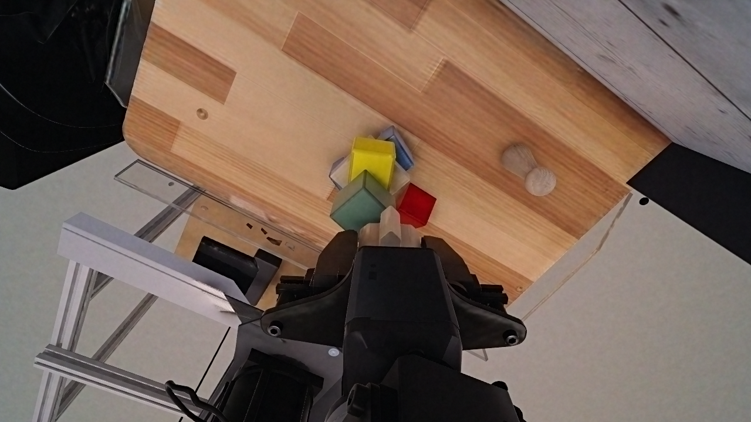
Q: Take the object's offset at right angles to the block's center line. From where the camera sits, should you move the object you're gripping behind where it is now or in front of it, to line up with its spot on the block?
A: In front
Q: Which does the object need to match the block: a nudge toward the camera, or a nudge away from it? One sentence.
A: It needs a nudge toward the camera.
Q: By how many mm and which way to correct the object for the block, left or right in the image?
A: 15 mm left
